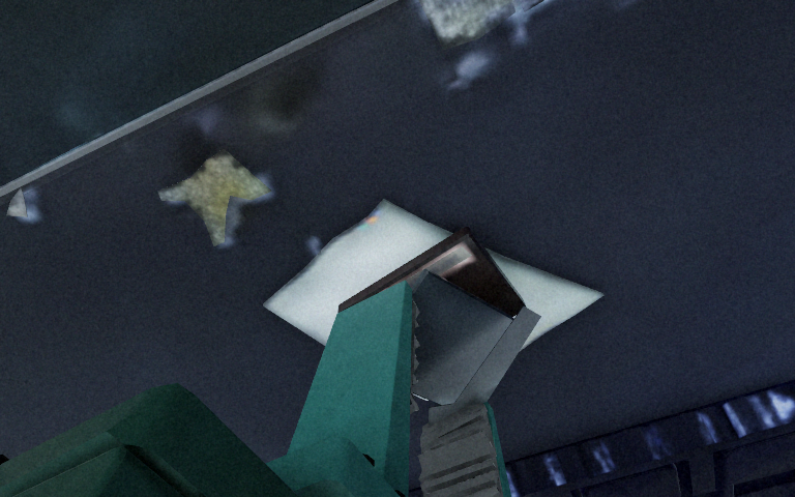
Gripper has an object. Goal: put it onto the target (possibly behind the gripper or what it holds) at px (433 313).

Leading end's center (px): [437, 340]
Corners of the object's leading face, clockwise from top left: [424, 266], [512, 315], [448, 405], [359, 365]
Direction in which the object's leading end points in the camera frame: [-0.20, -0.32, 0.93]
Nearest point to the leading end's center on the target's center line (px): [437, 341]
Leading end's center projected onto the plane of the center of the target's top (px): [432, 312]
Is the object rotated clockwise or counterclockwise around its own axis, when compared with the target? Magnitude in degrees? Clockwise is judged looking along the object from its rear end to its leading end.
19.0° counterclockwise
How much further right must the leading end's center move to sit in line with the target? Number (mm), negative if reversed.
0.2
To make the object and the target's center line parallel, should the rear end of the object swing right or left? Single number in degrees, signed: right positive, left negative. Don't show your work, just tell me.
-11.0
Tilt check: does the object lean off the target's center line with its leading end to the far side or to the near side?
Far side
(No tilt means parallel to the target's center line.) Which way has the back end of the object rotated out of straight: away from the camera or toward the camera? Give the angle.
Toward the camera, 12.9°
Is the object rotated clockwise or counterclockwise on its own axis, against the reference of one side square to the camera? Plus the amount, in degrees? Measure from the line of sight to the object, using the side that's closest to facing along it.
30.1° counterclockwise
